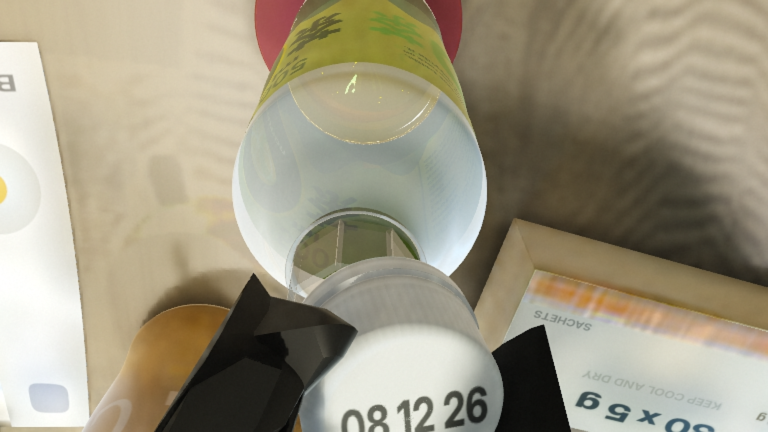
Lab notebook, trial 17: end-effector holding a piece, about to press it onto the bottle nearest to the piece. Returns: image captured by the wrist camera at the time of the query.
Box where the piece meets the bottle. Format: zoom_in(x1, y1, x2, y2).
zoom_in(130, 22, 540, 432)
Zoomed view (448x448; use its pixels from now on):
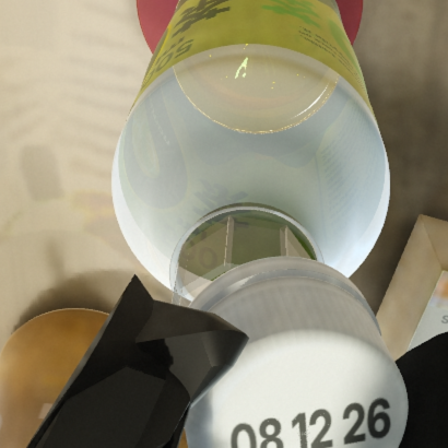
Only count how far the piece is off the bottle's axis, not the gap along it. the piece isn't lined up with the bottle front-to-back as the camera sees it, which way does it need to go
back, away from the camera
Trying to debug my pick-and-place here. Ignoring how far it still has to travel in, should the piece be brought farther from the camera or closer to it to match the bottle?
Farther
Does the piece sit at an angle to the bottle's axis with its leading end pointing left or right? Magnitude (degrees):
Left, 10°
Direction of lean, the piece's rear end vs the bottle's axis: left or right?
Right
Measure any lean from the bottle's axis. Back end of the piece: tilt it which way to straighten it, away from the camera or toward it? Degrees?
Away from the camera, 3°
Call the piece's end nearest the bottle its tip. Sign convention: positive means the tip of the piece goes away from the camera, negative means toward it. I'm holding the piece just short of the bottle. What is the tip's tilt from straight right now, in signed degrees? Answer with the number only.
3
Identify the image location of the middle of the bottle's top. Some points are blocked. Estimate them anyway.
[243, 331]
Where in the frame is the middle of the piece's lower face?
[273, 346]
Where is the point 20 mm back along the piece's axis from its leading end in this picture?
[302, 427]
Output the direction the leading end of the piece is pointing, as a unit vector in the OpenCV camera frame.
[-0.19, -0.39, 0.90]
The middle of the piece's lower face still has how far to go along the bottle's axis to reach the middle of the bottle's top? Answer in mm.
8.5 mm
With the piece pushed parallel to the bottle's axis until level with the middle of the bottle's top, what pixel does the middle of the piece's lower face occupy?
[273, 316]
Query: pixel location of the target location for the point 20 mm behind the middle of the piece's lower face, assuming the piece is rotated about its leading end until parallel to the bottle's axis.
[275, 434]
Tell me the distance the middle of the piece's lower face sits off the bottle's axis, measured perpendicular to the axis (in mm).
5.9 mm
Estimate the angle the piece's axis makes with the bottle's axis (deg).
11°
